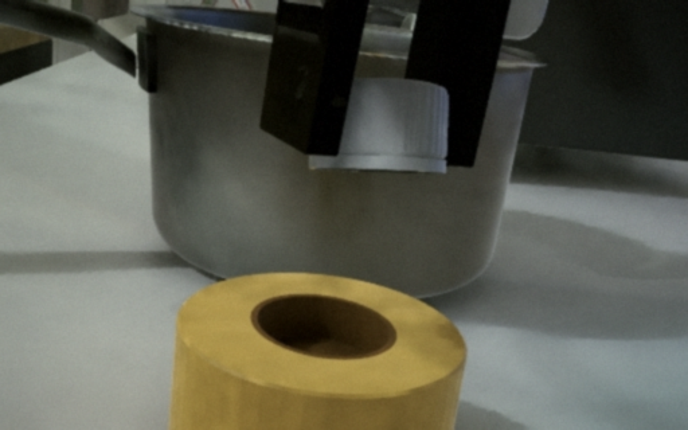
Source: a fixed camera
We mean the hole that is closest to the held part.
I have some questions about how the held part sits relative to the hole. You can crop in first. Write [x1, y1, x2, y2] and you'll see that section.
[180, 30, 580, 430]
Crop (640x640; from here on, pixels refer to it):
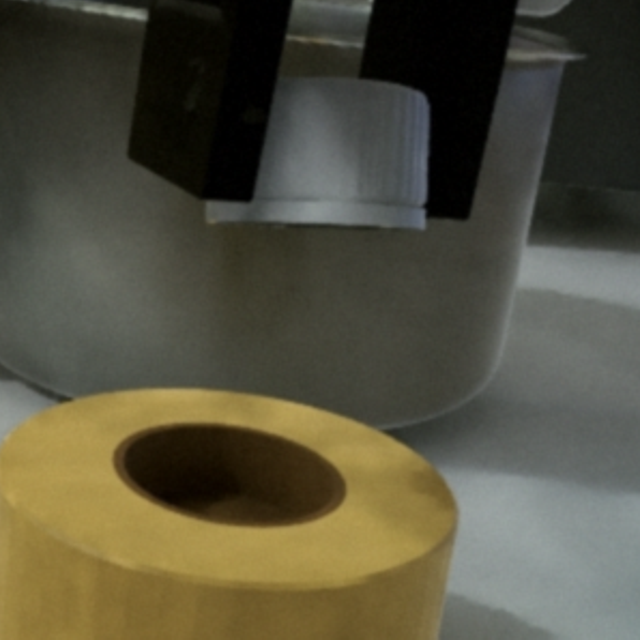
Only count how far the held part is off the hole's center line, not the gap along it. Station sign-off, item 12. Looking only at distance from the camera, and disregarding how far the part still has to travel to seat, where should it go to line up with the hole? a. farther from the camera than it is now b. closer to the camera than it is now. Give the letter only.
a
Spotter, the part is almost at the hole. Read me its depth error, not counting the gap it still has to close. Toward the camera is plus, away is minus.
+1.2 mm
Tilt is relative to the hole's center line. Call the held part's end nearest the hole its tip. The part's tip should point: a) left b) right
a
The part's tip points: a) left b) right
b
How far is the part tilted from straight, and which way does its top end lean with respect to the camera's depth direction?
14 degrees, top end away from the camera
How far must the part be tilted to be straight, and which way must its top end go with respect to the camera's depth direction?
14 degrees, top end toward the camera
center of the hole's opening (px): (229, 470)
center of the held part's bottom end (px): (314, 225)
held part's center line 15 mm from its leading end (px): (318, 106)
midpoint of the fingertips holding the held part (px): (294, 192)
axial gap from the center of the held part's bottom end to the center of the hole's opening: 35.2 mm
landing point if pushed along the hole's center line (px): (278, 480)
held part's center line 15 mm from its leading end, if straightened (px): (330, 107)
